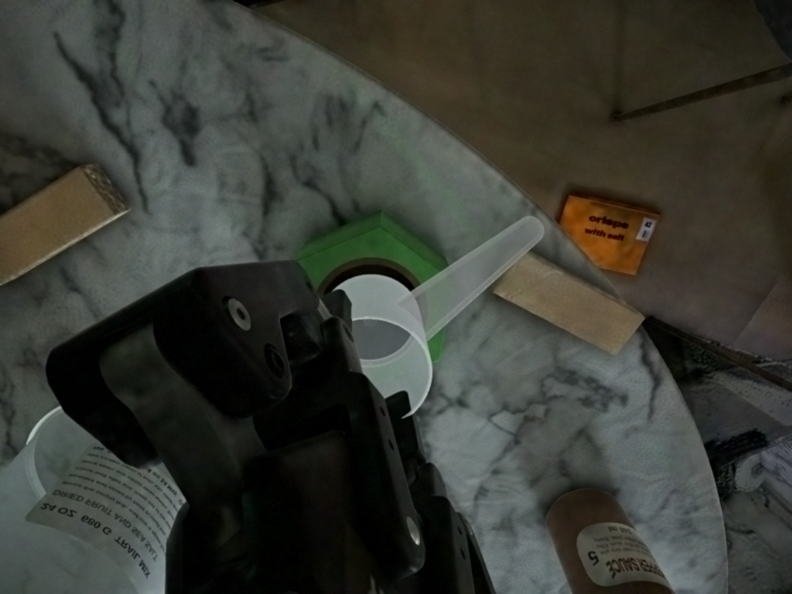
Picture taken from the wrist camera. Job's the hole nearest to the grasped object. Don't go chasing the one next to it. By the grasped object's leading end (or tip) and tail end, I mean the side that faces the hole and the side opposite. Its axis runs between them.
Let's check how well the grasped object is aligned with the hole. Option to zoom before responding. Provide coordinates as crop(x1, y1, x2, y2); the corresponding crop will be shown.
crop(270, 180, 460, 370)
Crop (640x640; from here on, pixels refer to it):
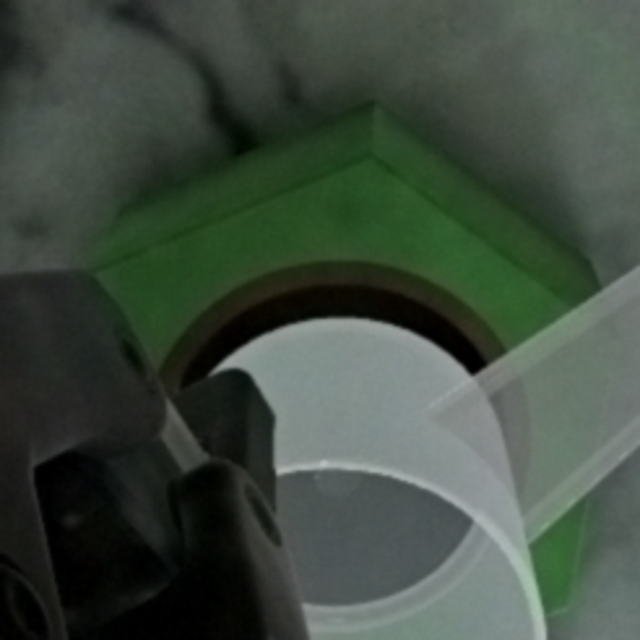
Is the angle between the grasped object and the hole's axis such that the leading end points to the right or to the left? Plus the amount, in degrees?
1° left
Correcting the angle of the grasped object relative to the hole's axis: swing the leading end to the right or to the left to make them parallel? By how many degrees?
1° right
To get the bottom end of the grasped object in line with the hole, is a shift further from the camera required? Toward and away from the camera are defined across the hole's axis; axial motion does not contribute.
no
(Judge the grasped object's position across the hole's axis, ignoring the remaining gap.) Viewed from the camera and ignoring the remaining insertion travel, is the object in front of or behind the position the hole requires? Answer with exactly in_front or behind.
behind
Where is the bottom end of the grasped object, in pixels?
x=338, y=473
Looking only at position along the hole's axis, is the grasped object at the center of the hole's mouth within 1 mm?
no
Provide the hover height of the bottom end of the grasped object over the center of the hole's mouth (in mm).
3.3
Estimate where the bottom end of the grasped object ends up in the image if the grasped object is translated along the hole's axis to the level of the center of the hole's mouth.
x=338, y=463
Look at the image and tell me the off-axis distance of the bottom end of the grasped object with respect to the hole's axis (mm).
1.9
